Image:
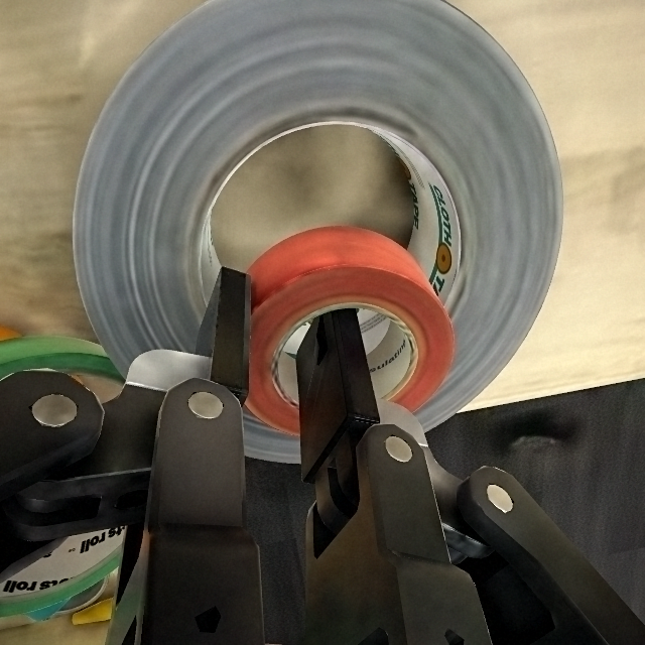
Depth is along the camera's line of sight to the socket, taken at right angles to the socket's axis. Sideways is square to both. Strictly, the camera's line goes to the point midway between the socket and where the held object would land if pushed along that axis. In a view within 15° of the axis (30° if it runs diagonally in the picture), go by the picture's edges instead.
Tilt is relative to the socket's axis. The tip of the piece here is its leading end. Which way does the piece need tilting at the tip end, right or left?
Left

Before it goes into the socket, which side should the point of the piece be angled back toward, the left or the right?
It should be angled back toward the left.

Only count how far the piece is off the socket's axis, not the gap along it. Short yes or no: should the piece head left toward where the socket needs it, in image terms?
No

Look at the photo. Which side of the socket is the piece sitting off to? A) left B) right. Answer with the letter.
A

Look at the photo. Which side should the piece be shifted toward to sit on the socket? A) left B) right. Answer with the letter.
B

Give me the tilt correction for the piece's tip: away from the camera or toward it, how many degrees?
Away from the camera, 10.9°

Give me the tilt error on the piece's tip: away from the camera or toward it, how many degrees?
Toward the camera, 10.9°

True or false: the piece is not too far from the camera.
False

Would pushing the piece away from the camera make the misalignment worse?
Yes

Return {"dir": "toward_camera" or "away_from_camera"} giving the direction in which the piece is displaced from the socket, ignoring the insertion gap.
{"dir": "away_from_camera"}
